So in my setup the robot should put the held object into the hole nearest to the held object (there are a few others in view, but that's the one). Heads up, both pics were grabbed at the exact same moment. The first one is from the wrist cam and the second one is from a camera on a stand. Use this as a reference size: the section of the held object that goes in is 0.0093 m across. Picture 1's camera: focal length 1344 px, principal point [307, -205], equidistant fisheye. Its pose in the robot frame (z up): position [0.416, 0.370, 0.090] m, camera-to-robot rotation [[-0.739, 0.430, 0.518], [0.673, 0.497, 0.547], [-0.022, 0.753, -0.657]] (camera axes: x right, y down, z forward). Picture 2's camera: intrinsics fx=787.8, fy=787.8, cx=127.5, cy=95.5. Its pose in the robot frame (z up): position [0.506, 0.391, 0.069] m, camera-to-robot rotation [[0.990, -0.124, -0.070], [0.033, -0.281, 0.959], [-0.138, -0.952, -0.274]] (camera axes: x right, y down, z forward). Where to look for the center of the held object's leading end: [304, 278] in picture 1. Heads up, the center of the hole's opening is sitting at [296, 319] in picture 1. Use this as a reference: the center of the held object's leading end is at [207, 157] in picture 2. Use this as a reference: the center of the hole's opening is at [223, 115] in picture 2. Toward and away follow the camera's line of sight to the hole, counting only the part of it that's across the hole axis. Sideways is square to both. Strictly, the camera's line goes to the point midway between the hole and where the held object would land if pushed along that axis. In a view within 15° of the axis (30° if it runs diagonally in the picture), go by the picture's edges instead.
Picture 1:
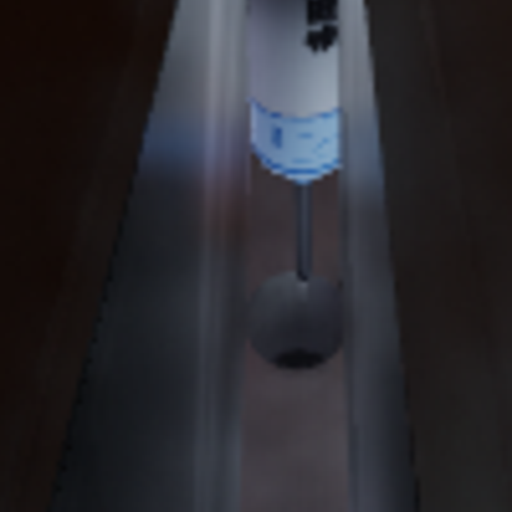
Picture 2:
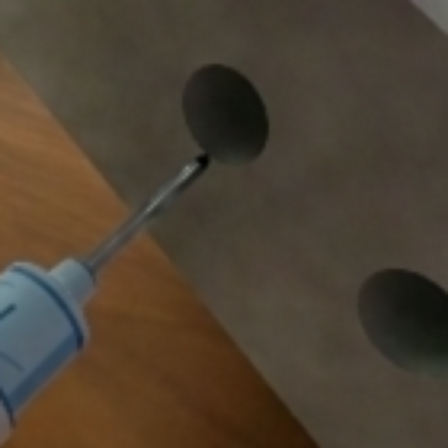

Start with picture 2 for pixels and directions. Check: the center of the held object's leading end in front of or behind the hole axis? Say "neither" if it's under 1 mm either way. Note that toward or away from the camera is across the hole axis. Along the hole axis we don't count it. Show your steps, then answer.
Picture 2: leading end at [207, 157], hole at [223, 115]
Picture 1: leading end at [304, 278], hole at [296, 319]
Let g be the gap along the axis, d the offset away from picture 2's camera, and s the offset downward in picture 2
s ≈ 3.0 mm
In picture 2 it looks 3.5 mm out along the axis: 0.68 g + 0.73 d - 0.02 s = 3.5
In picture 1 it looks 0.9 mm across the axis (right is positive): 0.9 d - 0.44 s = 0.9
Solving: g = 2.6 mm, d = 2.5 mm
=> behind
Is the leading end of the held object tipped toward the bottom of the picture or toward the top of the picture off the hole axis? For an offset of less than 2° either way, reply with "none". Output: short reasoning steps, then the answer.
Leading end at [207, 157]
20 mm back along its center line: [77, 278]
If it were straight, that would be at [63, 236]
The difference has a component of 44.4 px toward the bottom of the picture
At about 11.52 px/mm, that's 44.4 / 11.52 = 3.9 mm
Its tail end leans asin(3.9 / 20) = 11° that way, so its leading end points toward the top of the picture
=> up
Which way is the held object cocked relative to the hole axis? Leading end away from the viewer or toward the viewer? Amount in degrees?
6° toward
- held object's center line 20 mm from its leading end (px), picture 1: [302, 163]
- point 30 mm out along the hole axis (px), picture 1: [293, 208]
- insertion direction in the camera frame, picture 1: [0.00, 0.66, 0.75]
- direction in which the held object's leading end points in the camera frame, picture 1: [0.01, 0.80, 0.59]
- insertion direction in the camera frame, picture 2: [0.69, -0.29, 0.66]
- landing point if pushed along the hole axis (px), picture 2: [222, 149]
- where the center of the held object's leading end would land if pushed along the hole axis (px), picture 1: [304, 286]
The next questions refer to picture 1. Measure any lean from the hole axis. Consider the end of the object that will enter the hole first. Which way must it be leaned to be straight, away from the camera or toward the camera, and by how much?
Away from the camera, 12°
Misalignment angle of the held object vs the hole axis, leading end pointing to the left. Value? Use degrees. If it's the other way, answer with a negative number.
0
